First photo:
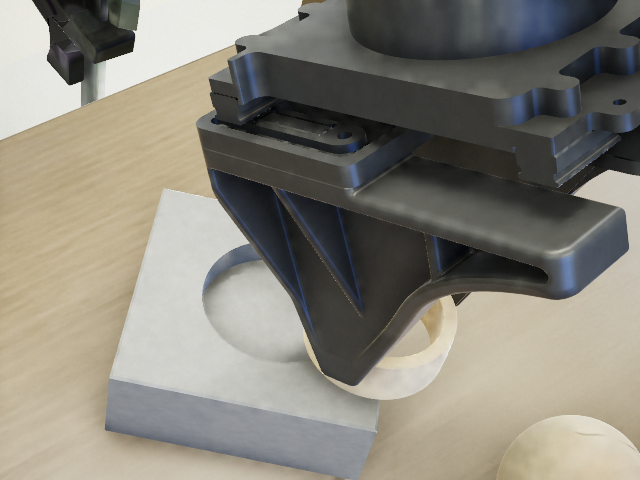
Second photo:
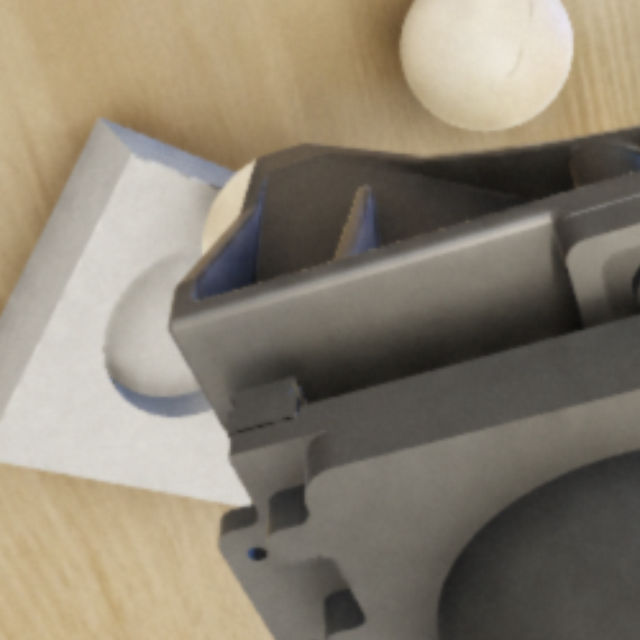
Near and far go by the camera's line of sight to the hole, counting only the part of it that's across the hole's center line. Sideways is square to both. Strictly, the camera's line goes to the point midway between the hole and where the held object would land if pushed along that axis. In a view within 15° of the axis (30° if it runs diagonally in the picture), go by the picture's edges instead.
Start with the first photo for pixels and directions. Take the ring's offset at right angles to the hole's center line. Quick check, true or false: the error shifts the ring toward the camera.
True
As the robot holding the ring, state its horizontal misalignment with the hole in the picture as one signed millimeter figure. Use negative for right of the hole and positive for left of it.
-29.2 mm
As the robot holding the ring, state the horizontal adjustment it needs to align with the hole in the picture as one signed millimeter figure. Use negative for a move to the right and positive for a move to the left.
+29.2 mm
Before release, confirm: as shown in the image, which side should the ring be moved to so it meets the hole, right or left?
Left
